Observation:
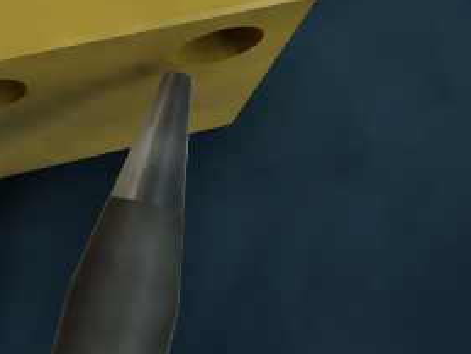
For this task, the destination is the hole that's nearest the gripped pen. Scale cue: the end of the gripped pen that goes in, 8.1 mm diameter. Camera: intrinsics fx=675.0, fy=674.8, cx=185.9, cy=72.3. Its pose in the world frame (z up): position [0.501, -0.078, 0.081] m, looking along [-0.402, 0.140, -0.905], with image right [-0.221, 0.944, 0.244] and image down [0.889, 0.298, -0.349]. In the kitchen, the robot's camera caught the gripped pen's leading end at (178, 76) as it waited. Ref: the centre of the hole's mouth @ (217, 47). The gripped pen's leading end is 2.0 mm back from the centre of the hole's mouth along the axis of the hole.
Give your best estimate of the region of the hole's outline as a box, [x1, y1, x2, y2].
[171, 26, 264, 65]
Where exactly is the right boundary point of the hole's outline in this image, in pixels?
(264, 34)
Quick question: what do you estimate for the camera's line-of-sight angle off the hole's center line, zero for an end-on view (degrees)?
72
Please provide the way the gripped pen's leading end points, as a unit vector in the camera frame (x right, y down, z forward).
[0.22, -0.92, 0.32]
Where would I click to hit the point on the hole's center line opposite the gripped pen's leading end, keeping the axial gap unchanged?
(223, 65)
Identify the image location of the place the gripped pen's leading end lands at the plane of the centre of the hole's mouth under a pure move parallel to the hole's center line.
(173, 57)
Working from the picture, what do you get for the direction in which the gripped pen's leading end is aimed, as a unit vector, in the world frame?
[-1.00, -0.02, 0.09]
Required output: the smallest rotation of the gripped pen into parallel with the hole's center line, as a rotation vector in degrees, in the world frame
[2, -4, 27]
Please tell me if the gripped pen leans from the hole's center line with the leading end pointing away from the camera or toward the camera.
away
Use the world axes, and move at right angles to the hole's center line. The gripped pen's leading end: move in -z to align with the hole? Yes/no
no
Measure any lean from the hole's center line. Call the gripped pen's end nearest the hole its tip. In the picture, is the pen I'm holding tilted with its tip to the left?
No
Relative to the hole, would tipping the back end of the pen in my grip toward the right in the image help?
Yes
